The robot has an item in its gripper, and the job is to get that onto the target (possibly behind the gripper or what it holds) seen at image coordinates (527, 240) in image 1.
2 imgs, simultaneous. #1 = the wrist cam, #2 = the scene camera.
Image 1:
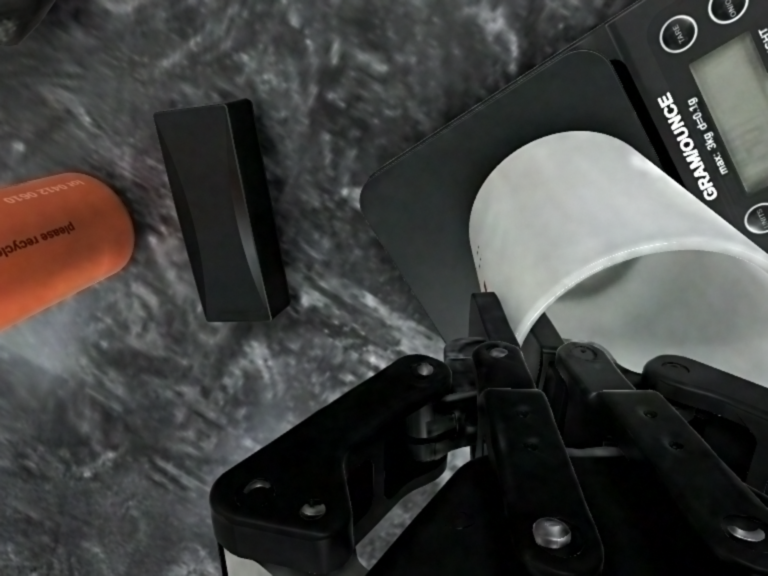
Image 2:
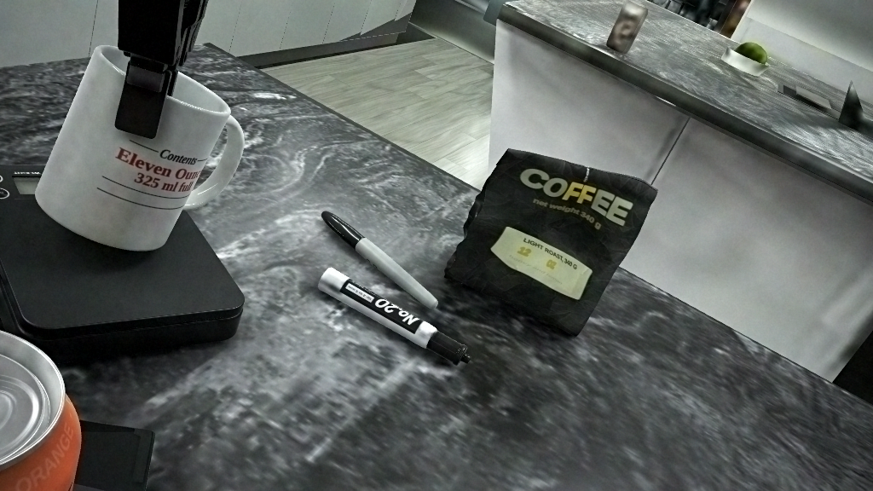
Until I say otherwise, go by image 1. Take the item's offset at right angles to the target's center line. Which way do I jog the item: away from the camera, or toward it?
away
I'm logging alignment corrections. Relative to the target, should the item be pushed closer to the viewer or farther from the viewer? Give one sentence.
It should be pushed farther from the viewer.
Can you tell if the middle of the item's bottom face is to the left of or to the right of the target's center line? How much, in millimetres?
15.5 mm right
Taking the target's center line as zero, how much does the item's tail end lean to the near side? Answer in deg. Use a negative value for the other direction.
-13
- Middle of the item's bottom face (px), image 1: [560, 221]
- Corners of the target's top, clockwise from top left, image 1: [346, 192], [596, 31], [725, 291], [476, 393]
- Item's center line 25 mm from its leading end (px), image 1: [577, 248]
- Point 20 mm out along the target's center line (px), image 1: [528, 253]
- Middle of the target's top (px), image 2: [115, 253]
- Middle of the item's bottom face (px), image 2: [102, 217]
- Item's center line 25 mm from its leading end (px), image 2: [118, 182]
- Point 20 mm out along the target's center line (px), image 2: [120, 226]
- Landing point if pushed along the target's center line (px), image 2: [98, 237]
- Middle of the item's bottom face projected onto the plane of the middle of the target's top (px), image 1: [558, 213]
